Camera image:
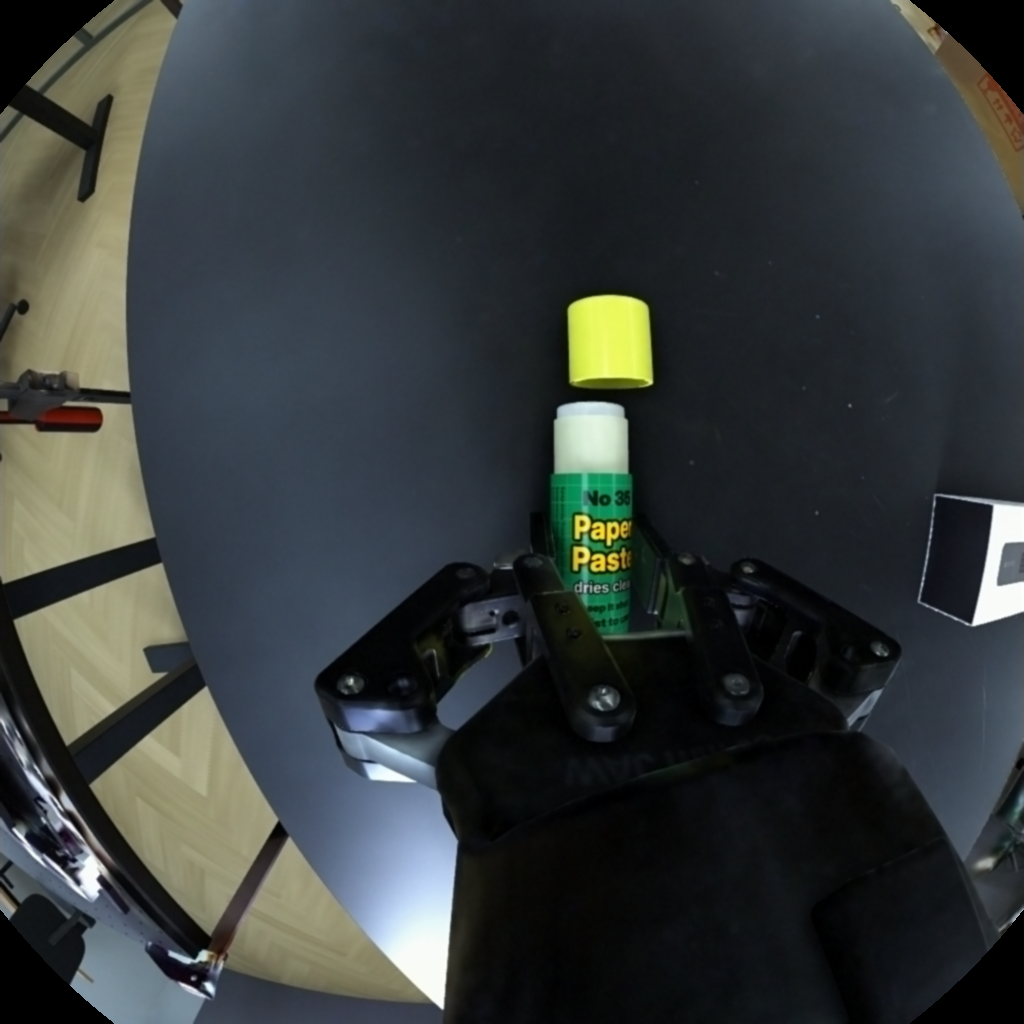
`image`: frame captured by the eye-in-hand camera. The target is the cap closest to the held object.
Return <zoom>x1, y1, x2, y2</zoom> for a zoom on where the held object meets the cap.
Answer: <zoom>400, 340, 740, 680</zoom>
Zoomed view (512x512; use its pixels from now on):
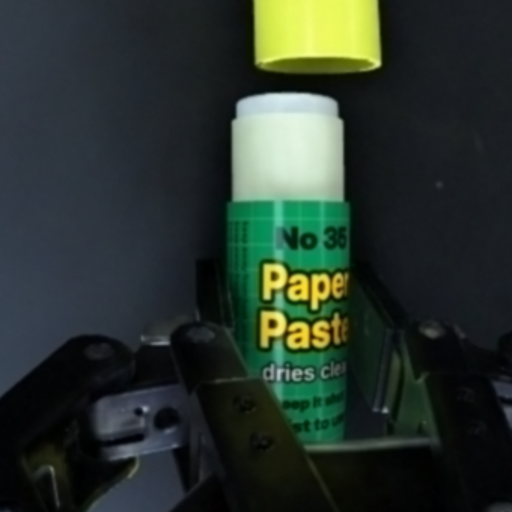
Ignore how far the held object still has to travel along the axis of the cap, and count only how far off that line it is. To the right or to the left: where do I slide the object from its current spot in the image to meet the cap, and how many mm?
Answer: To the right, 7.8 mm
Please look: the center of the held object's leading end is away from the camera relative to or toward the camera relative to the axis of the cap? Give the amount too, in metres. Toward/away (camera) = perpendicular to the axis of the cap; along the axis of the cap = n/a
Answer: Can't tell exactly from this view: somewhere between 0.0020 m toward and 0.0100 m away. A closer look or another angle would help.
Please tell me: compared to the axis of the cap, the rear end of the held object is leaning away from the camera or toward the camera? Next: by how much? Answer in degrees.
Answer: Toward, 5.4 degrees
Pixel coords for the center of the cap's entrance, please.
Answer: (318, 65)
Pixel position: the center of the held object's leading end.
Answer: (287, 102)
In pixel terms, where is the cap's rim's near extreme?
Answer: (319, 56)
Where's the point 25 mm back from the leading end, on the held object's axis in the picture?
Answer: (288, 204)
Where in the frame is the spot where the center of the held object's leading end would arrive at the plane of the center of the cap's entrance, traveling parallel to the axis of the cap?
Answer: (286, 66)
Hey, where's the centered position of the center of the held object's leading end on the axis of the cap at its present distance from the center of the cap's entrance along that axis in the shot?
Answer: (319, 101)
